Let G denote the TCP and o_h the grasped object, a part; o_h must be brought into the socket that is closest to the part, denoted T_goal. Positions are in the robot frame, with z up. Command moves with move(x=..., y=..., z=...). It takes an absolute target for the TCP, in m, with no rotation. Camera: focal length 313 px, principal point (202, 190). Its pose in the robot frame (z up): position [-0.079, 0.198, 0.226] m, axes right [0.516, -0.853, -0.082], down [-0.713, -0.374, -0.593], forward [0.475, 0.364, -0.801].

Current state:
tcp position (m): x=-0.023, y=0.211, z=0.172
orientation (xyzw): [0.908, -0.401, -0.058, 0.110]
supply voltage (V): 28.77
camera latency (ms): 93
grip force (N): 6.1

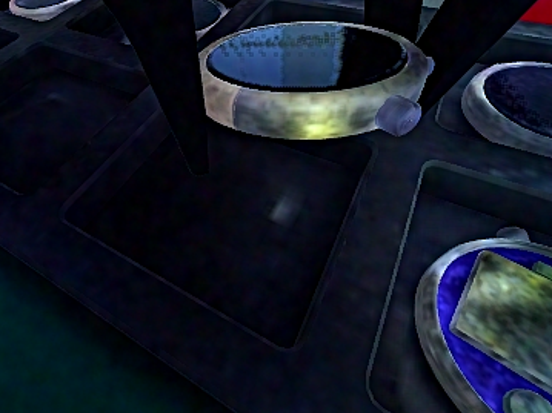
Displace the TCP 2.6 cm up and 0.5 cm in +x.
move(x=-0.018, y=0.211, z=0.198)

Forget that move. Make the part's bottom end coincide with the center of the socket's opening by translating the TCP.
move(x=-0.037, y=0.222, z=0.150)

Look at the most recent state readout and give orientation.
[0.908, -0.401, -0.058, 0.110]
